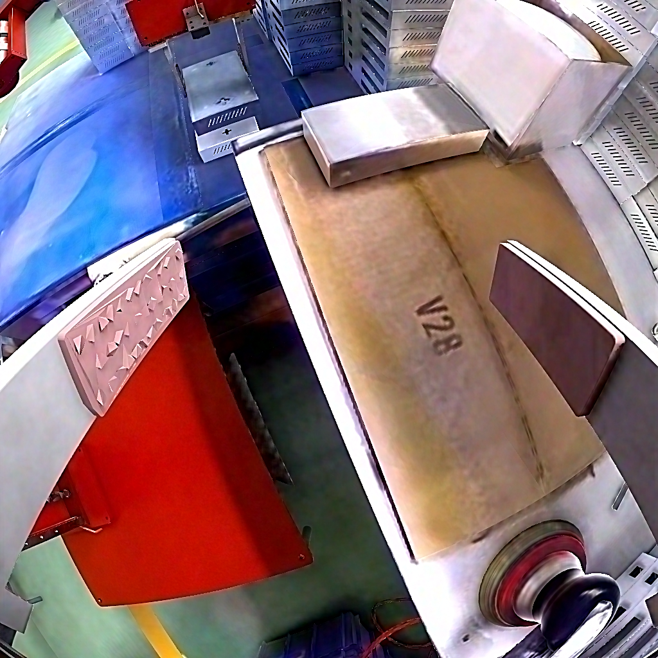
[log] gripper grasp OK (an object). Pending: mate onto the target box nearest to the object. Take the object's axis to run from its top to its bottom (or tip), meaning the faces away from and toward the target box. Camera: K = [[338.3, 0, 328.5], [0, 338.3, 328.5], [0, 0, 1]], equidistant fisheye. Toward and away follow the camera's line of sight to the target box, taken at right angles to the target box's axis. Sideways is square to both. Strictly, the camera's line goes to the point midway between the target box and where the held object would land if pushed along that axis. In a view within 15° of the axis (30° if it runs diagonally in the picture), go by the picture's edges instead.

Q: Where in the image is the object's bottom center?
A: (220, 94)
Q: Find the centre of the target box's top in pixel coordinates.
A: (220, 107)
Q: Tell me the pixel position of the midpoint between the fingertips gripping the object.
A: (216, 83)
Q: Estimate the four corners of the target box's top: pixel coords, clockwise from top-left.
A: (188, 91), (239, 73), (259, 130), (198, 151)
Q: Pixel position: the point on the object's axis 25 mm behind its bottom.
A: (216, 82)
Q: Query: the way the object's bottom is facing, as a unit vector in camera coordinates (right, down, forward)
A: [0.02, 0.23, 0.97]
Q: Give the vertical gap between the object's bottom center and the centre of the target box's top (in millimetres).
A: 26 mm
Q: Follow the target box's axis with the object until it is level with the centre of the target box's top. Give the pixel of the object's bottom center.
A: (224, 106)
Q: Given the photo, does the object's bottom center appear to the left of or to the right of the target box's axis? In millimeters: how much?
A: right, 7 mm
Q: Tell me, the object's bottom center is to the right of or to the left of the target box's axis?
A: right
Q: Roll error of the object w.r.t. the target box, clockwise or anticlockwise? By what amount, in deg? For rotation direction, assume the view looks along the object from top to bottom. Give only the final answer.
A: anticlockwise, 2°
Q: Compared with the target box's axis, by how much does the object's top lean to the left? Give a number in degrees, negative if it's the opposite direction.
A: -1
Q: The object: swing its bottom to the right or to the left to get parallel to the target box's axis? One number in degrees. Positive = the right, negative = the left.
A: 1
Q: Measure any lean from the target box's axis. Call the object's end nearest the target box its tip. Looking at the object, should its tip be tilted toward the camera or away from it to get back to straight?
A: away
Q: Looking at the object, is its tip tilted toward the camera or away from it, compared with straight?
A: toward
